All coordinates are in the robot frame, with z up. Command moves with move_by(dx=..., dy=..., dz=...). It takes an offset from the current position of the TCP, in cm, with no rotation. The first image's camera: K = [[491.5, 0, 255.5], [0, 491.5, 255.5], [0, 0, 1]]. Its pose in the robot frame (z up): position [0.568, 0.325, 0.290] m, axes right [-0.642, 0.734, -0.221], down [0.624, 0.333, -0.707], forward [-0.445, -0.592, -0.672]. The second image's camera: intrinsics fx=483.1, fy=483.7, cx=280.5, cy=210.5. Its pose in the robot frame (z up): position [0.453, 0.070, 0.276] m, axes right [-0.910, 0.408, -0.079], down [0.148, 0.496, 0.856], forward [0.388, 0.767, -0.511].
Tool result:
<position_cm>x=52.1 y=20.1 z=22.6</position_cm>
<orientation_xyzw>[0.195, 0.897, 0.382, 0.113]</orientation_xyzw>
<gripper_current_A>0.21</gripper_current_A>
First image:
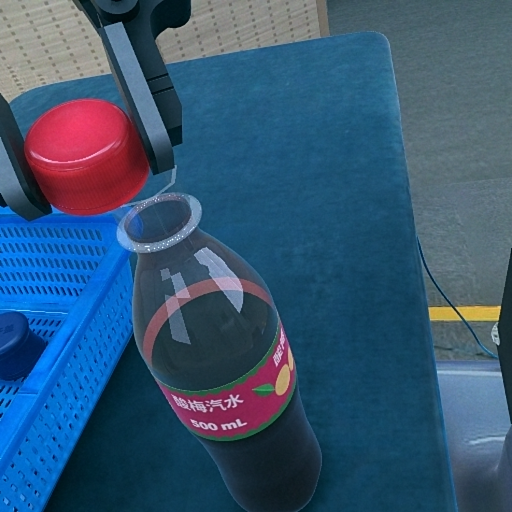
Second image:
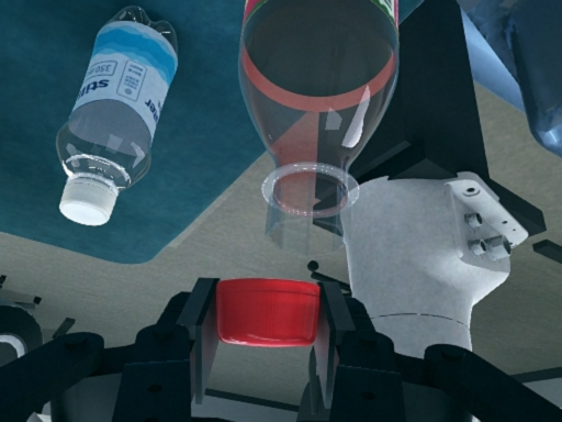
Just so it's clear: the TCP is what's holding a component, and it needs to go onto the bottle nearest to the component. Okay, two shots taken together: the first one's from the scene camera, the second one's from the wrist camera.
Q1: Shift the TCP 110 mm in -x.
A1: move_by(dx=-11.0, dy=0.0, dz=0.0)
